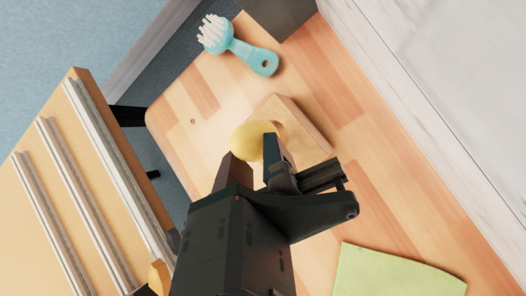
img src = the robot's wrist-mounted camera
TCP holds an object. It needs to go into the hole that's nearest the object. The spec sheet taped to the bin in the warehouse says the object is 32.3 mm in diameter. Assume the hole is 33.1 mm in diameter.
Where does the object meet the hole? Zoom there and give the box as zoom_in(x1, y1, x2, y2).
zoom_in(200, 90, 310, 200)
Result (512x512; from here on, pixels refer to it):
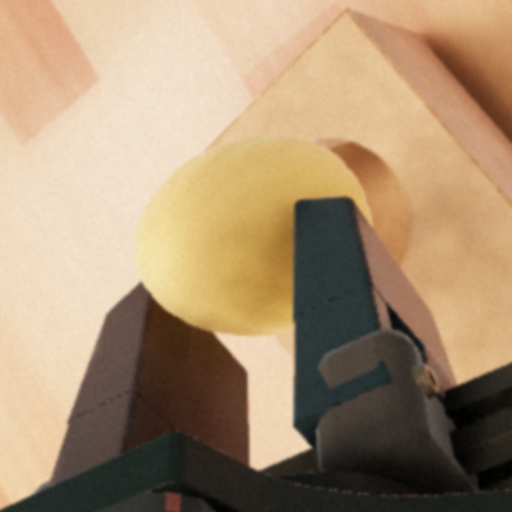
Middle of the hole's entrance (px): (327, 224)
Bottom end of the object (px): (278, 232)
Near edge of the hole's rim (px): (409, 209)
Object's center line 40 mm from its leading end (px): (177, 251)
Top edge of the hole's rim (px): (312, 139)
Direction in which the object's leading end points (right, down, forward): [0.32, -0.09, 0.94]
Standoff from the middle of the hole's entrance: 32.0 mm
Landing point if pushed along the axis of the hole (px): (342, 220)
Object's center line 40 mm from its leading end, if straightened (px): (163, 253)

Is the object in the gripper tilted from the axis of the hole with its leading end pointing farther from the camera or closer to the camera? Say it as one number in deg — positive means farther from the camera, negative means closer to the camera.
3

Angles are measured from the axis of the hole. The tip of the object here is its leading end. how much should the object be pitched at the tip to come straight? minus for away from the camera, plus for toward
+3°

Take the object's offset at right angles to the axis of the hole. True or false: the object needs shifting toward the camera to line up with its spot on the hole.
False

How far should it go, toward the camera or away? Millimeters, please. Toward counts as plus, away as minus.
-3.0 mm
